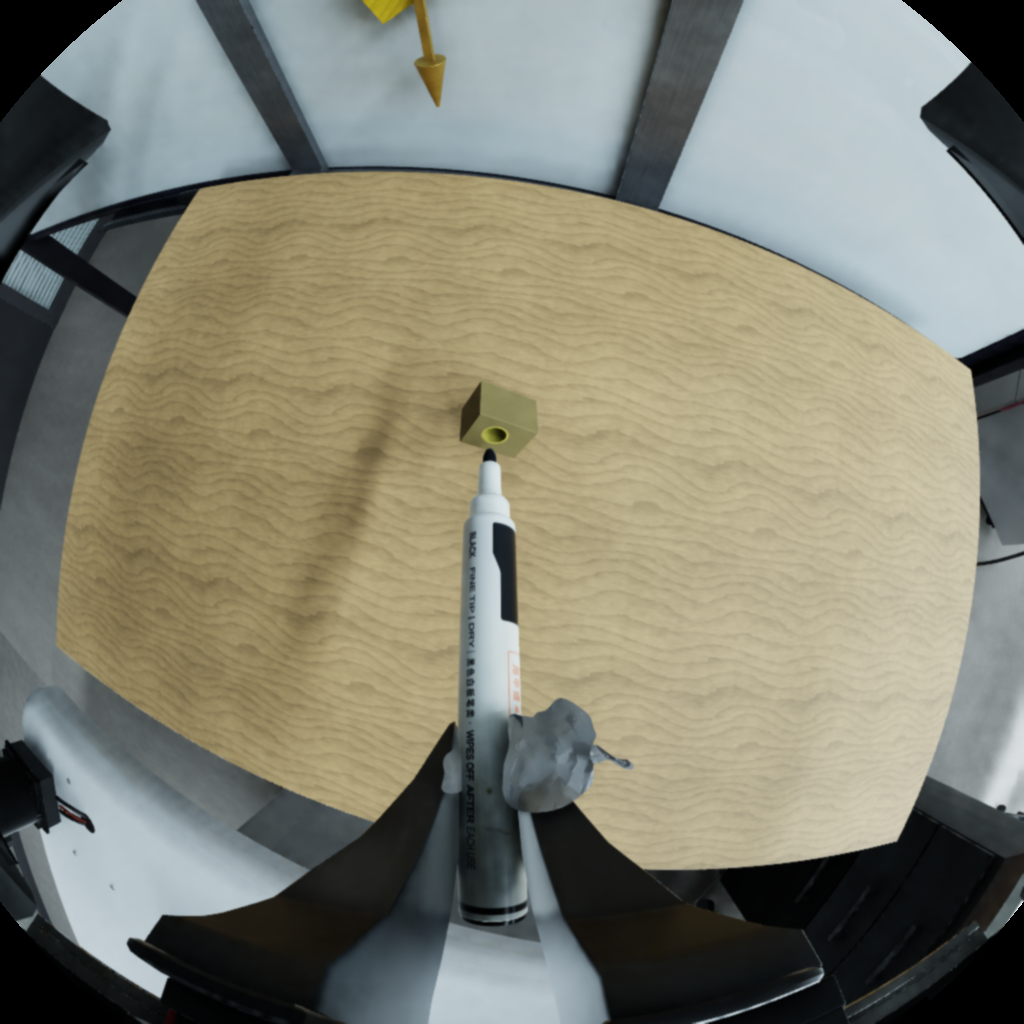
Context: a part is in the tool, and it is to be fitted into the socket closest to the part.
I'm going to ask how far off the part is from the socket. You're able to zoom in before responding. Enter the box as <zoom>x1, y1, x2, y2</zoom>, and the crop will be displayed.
<zoom>400, 390, 560, 550</zoom>
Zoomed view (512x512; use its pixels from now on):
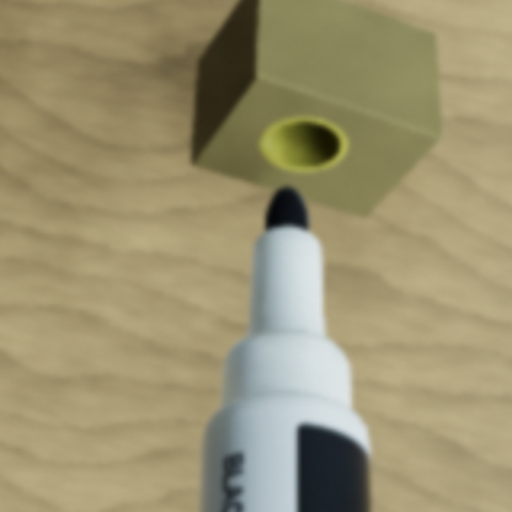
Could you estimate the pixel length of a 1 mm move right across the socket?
9.9
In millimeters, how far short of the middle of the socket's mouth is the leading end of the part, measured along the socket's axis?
5.9 mm
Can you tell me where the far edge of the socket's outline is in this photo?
(303, 167)
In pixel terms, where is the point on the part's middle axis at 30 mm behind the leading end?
(285, 456)
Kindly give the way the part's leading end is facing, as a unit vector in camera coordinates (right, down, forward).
[-0.02, -0.85, 0.53]
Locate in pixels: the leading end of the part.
(287, 189)
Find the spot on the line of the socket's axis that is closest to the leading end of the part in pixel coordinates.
(303, 191)
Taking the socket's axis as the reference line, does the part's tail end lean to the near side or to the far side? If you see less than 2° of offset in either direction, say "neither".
Near side
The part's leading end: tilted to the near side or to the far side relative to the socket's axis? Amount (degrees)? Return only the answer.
Far side, 3.2°
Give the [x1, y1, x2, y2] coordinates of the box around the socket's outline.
[266, 121, 340, 167]
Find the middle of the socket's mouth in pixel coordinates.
(303, 145)
